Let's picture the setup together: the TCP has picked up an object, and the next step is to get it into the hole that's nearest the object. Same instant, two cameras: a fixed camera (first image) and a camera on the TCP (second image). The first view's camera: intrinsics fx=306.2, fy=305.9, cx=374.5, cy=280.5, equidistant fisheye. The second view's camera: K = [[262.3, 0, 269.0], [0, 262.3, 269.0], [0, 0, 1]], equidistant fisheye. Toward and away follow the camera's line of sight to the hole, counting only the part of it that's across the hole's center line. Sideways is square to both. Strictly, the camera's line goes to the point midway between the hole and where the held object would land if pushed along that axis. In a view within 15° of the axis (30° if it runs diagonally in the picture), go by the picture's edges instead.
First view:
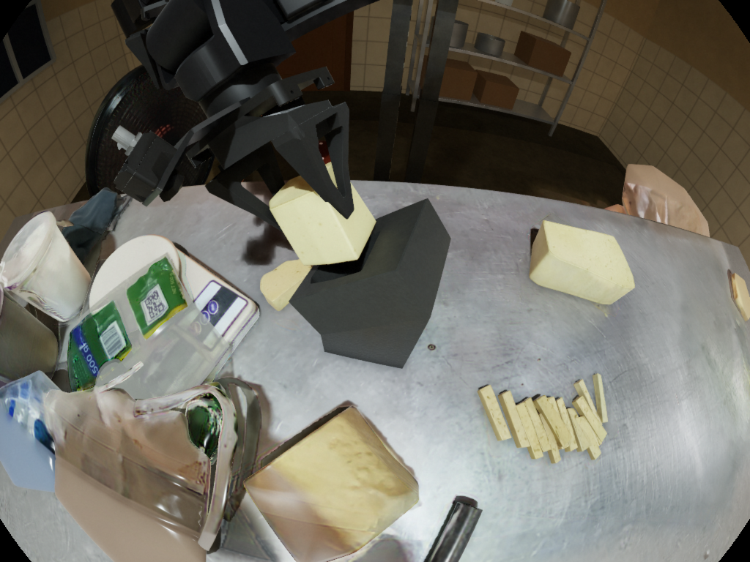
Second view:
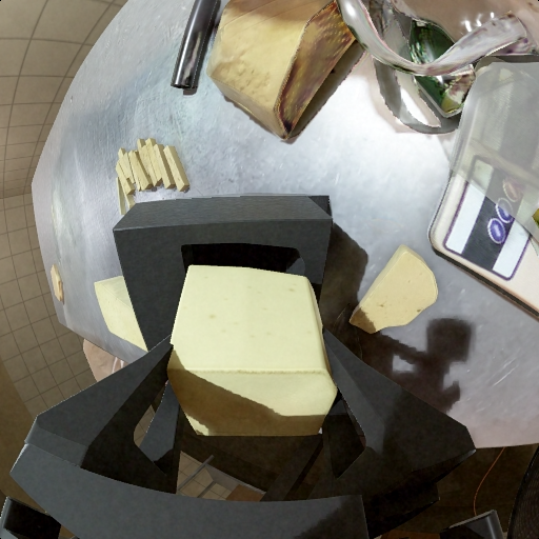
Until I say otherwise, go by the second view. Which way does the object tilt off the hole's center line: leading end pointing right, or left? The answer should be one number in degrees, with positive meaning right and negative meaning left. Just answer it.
9
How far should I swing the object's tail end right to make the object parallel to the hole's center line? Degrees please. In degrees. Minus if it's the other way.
9
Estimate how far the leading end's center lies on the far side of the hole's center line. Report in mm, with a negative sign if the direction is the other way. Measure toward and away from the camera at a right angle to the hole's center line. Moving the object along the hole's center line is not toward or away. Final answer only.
8
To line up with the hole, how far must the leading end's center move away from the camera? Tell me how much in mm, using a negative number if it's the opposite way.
-8
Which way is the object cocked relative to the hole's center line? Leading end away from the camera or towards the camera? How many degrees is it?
2° away
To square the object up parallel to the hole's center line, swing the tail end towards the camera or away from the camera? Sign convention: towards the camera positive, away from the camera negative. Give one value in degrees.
-2
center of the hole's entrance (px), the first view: (342, 259)
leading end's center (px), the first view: (337, 246)
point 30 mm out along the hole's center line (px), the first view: (319, 231)
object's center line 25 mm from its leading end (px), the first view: (322, 221)
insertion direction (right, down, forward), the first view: [0.54, 0.71, 0.45]
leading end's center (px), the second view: (253, 307)
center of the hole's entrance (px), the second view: (246, 284)
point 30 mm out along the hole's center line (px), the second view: (254, 323)
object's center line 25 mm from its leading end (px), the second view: (251, 341)
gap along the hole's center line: 9 mm
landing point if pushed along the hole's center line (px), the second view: (251, 296)
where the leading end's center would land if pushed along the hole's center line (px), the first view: (344, 254)
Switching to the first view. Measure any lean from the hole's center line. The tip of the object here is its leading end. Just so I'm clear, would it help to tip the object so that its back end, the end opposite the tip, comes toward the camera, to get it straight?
No
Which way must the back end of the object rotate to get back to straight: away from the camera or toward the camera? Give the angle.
Away from the camera, 7°
